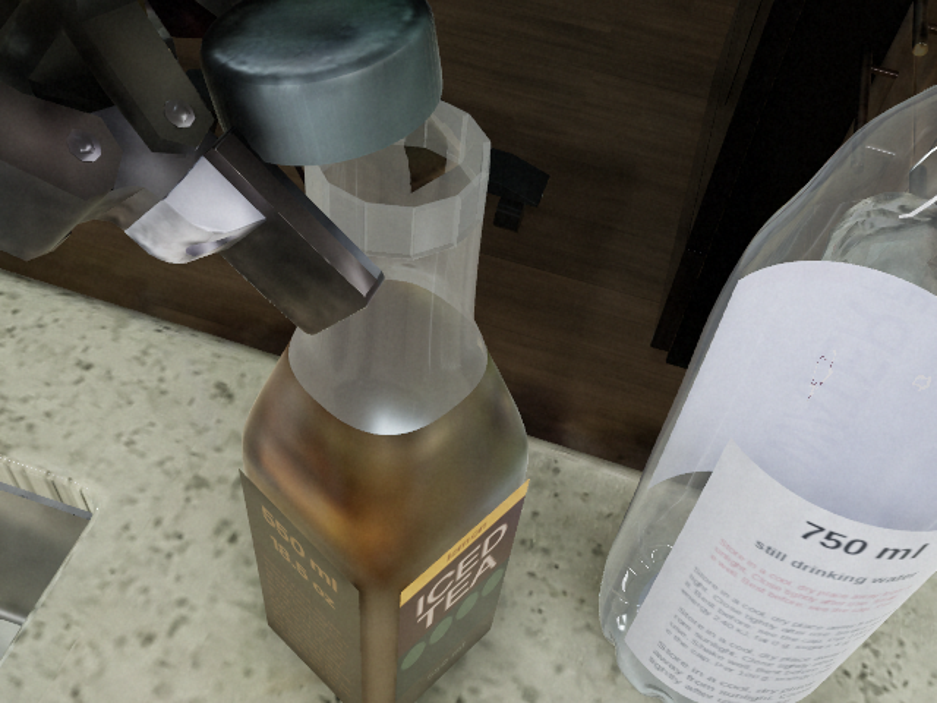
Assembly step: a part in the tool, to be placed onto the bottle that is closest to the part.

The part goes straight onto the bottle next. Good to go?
Not yet. Tilt the part's top 12 degrees right and 6 degrees to the near side, pivoting on its leading end. Move the part 12 mm right and 4 mm to the near side. Then push it straight on.
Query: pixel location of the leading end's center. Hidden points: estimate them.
(332, 101)
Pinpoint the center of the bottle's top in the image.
(398, 148)
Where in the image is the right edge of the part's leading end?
(443, 84)
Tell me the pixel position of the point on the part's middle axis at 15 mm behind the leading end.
(312, 25)
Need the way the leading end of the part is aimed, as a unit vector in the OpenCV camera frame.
[0.12, 0.69, 0.71]
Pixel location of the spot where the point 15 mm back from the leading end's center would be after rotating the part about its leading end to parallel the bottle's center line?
(330, 28)
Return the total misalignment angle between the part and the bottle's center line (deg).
13 degrees
